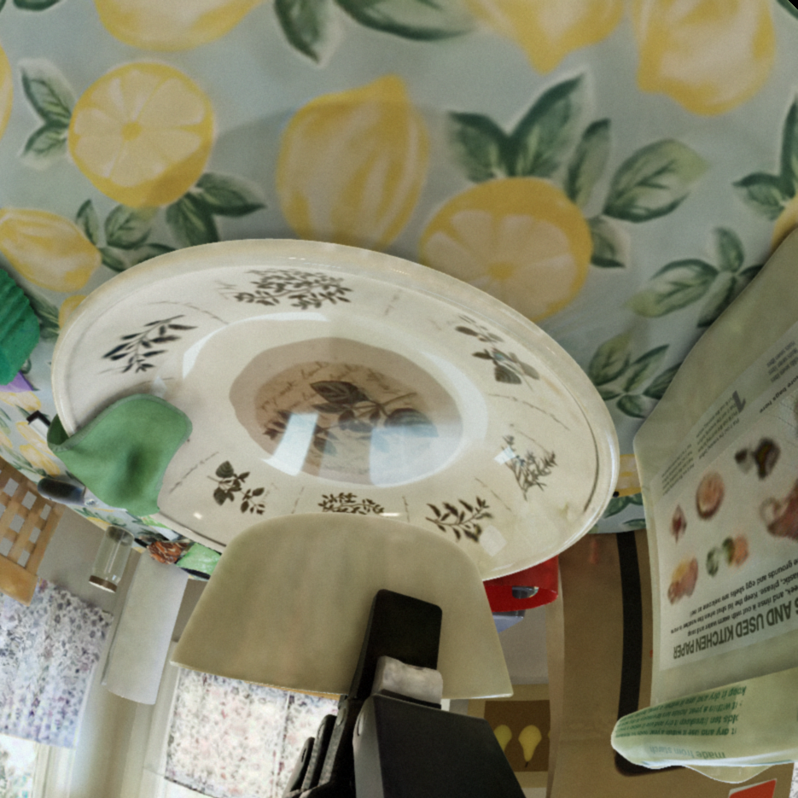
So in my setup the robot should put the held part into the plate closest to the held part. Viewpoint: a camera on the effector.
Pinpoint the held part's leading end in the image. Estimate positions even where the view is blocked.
(352, 555)

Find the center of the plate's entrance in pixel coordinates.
(313, 507)

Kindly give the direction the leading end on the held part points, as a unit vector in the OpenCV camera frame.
[0.08, -0.81, 0.58]

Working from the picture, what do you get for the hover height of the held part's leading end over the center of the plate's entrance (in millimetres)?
35.5 mm

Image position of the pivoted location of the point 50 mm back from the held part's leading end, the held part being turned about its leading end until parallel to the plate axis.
(336, 658)

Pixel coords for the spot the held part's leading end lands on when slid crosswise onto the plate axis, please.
(301, 564)

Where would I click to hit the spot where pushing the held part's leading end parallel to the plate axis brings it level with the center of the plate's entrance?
(362, 490)

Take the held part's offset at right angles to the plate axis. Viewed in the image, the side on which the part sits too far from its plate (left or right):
Right

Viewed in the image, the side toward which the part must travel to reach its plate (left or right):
Left

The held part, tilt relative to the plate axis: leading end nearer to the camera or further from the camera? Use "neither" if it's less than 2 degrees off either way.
neither

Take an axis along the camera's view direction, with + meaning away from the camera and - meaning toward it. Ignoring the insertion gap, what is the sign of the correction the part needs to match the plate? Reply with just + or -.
+

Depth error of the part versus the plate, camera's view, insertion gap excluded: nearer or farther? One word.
nearer
